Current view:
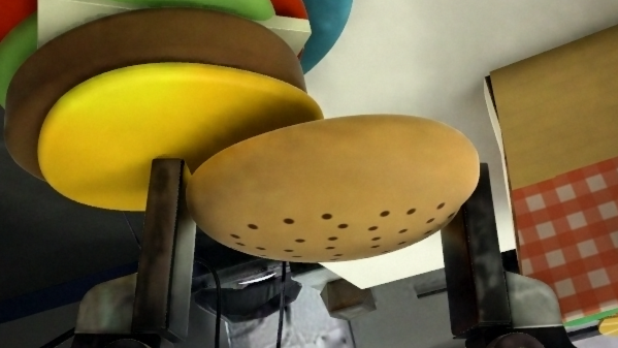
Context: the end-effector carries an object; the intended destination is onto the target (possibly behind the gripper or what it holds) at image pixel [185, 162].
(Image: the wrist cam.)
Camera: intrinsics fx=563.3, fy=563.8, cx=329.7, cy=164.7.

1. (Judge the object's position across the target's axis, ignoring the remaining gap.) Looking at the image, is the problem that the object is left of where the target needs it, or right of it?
It's right of it.
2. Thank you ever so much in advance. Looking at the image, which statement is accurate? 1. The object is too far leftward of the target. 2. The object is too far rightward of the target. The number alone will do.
2
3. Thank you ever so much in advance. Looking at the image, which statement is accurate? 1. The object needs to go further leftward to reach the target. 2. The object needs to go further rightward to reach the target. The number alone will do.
1
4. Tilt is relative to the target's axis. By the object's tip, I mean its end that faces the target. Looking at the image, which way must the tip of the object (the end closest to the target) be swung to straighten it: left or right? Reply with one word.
left
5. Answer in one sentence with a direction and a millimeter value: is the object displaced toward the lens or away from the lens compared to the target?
It is displaced 4.0 mm away from the lens.
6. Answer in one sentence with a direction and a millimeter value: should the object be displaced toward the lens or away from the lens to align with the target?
It should be displaced 4.0 mm toward the lens.
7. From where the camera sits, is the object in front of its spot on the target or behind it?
behind
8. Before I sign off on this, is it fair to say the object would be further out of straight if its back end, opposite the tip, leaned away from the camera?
Yes
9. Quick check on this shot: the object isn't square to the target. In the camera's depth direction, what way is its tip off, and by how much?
Toward the camera, 2°
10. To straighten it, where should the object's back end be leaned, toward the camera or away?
It should be leaned toward the camera.
